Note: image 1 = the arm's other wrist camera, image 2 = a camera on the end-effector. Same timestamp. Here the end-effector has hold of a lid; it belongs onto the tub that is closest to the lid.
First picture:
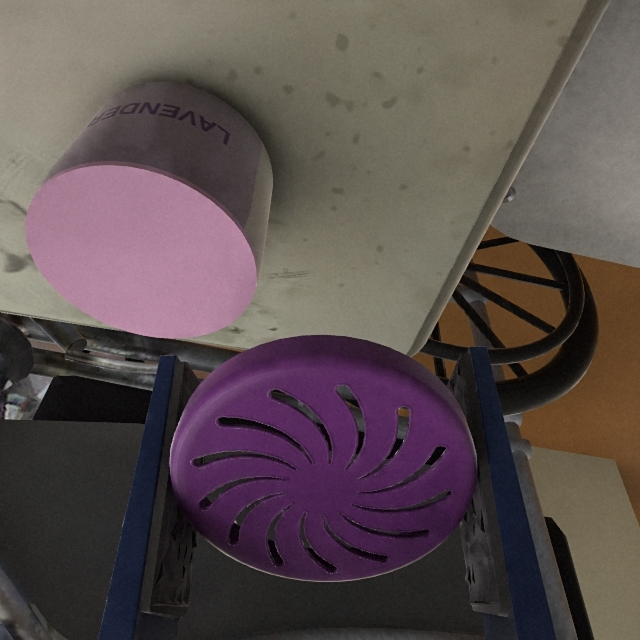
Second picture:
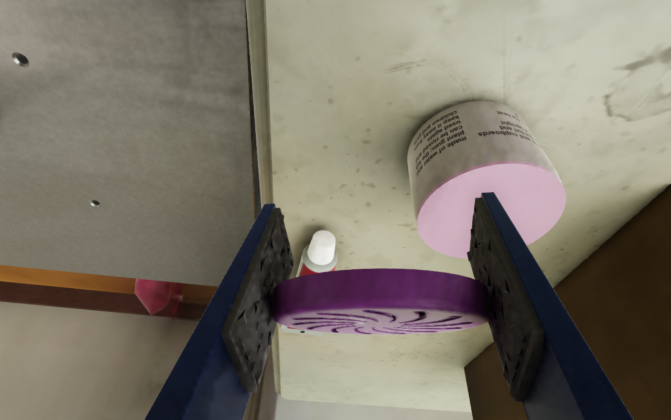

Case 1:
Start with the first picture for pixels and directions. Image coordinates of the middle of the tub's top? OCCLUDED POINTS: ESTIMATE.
[144, 265]
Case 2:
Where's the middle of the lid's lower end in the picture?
[322, 459]
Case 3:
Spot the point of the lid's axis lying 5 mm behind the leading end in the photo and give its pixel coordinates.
[322, 477]
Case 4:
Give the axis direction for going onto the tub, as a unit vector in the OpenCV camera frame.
[0.04, -0.74, 0.67]
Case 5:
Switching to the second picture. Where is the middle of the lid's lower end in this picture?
[377, 296]
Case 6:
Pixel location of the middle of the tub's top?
[488, 217]
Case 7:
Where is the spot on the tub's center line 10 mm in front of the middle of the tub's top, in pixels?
[494, 237]
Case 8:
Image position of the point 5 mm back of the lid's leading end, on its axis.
[377, 313]
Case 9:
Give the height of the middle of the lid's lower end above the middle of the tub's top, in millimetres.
43.4 mm
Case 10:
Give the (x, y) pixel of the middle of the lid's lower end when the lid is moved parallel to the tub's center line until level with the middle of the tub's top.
[372, 195]
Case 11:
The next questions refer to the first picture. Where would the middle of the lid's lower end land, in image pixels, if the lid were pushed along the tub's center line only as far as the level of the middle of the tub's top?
[329, 312]
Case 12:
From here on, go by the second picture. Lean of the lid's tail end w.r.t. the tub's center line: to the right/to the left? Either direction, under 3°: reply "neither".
left
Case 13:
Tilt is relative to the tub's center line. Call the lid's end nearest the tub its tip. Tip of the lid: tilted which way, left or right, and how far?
5° to the right
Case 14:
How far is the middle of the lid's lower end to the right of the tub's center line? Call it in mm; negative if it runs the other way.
-41.8
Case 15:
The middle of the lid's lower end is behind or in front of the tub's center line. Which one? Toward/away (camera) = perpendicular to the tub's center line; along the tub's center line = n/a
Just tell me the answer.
in front
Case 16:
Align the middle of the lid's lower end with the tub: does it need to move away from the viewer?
yes
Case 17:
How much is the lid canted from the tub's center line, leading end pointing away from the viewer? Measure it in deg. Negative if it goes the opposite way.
-18
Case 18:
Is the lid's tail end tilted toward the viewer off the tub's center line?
no
